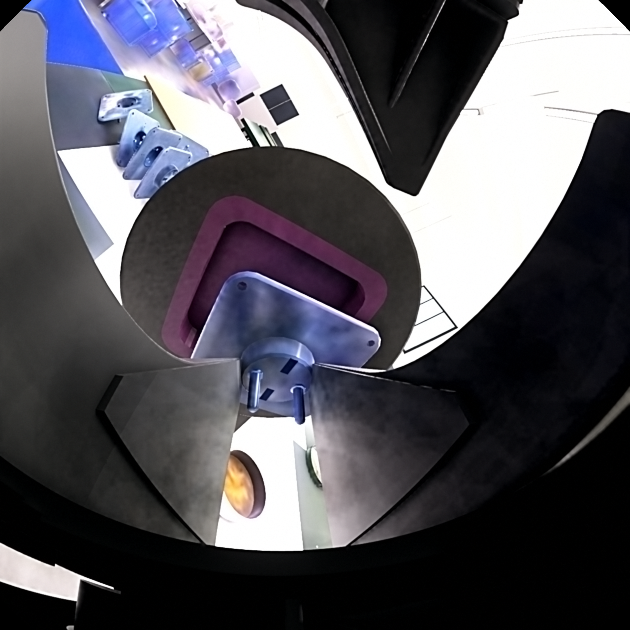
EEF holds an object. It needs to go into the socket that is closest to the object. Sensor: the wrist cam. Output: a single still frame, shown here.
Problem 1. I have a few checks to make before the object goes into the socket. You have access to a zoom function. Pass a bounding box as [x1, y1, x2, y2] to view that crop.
[130, 130, 450, 450]
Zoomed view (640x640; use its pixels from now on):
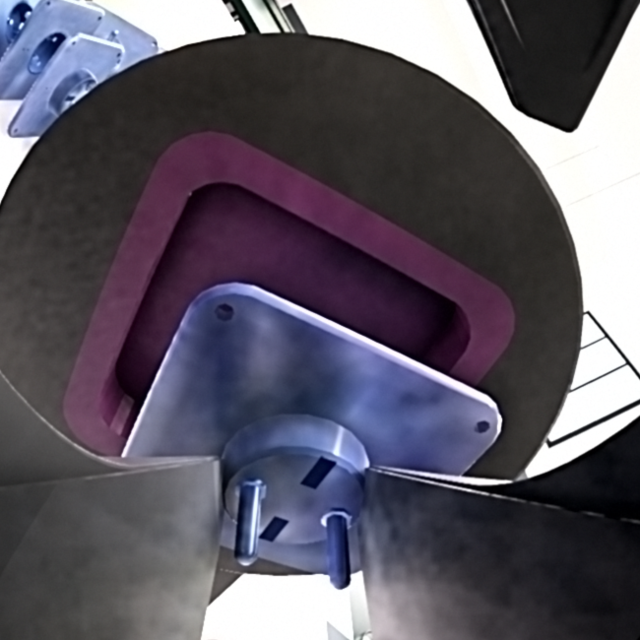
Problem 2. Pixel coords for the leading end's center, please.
(295, 458)
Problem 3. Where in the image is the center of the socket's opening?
(274, 374)
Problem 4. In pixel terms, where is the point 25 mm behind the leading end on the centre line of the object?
(294, 558)
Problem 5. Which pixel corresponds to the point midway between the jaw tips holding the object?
(287, 480)
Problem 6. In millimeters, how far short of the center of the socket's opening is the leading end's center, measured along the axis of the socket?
16.6 mm
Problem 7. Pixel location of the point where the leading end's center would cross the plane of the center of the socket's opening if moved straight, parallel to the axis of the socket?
(296, 411)
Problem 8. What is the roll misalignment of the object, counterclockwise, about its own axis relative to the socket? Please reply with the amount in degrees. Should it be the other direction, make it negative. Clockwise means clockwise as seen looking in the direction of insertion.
0
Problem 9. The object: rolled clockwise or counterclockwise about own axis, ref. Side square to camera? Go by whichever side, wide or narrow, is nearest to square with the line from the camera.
Clockwise
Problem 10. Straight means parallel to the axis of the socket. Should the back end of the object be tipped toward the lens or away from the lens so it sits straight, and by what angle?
Toward the lens, 5°
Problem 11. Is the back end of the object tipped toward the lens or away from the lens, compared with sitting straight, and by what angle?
Away from the lens, 5°
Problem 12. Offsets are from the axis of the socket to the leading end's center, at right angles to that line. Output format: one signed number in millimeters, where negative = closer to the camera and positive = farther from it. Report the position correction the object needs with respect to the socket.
-9.6
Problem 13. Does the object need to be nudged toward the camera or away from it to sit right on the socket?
Toward it
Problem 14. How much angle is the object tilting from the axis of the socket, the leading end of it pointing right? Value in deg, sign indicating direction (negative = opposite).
-1
